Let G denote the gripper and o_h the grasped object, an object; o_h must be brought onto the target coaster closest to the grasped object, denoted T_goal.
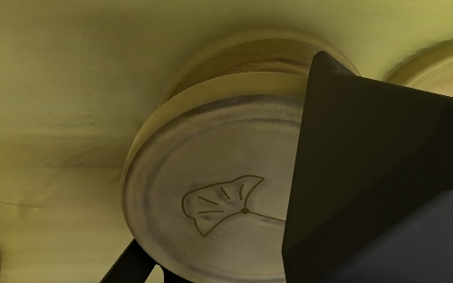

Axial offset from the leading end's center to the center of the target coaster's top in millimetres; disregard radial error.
20.0 mm
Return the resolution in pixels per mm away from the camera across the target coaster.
2.2
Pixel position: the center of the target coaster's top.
(266, 134)
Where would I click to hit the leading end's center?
(257, 181)
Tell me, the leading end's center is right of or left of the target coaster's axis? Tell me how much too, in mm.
6.5 mm left
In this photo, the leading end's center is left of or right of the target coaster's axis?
left
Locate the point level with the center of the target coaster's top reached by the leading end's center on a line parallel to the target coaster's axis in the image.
(248, 135)
